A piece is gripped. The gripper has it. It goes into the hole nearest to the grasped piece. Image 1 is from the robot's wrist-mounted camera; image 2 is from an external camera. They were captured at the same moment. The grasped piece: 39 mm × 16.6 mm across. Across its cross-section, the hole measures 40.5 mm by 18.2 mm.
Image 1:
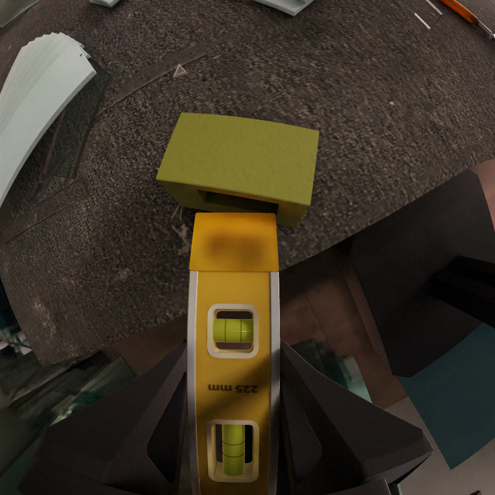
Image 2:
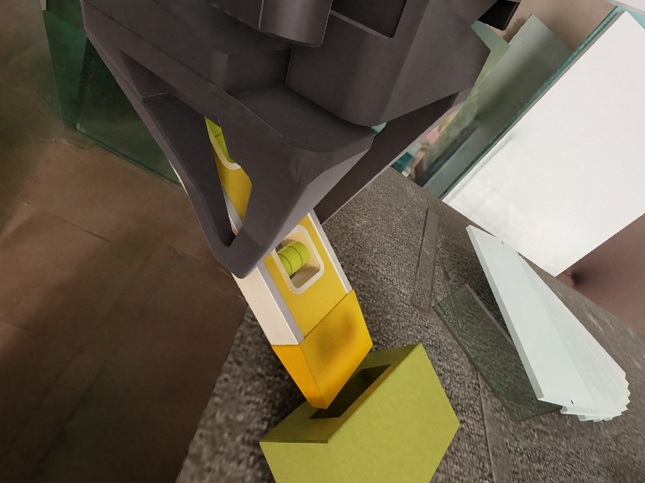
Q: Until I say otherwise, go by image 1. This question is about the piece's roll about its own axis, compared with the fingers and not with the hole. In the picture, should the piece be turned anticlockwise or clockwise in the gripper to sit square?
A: clockwise
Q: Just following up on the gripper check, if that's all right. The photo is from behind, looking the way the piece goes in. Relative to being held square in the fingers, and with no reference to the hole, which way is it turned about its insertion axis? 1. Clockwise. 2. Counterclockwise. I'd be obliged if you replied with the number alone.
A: 2
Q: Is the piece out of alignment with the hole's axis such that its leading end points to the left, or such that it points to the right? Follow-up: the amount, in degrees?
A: Left, 11°
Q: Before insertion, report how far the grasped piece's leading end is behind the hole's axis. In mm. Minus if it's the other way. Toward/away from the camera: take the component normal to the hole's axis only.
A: -0.1
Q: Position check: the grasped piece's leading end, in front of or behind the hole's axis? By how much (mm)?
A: In front, 0.1 mm
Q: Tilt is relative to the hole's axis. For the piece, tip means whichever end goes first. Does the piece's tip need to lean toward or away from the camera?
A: It needs to lean toward the camera.
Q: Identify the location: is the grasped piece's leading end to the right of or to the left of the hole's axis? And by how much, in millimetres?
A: Right, 0.2 mm
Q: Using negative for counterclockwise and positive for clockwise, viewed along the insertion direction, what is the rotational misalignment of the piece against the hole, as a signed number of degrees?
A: +3°
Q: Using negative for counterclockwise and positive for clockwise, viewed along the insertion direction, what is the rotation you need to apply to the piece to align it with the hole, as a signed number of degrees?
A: -3°
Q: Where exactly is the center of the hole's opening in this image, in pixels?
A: [238, 202]
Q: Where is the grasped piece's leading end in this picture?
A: [235, 215]
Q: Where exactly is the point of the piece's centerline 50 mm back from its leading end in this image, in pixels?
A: [233, 318]
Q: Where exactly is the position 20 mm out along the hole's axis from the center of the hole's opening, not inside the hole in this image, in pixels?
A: [229, 240]
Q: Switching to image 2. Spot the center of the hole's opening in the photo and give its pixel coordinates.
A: [352, 389]
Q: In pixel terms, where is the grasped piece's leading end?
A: [345, 374]
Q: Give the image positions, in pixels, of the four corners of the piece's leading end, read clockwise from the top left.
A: [359, 345], [373, 345], [326, 410], [311, 407]
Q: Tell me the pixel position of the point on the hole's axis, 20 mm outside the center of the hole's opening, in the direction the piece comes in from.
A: [332, 346]
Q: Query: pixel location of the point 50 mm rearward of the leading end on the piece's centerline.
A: [292, 273]
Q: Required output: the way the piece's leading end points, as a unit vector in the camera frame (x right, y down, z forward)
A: [0.43, 0.88, 0.18]
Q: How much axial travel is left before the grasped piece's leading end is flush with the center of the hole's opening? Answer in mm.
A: 7.1 mm
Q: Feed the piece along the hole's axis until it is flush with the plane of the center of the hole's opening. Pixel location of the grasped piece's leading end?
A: [352, 390]
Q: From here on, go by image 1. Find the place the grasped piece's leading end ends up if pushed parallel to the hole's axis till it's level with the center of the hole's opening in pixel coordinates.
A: [238, 202]
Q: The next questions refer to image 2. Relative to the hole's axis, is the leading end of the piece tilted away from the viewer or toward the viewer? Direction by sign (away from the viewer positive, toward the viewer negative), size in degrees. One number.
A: +15
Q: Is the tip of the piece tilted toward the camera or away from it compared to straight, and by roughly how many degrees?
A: Away from the camera, 15°
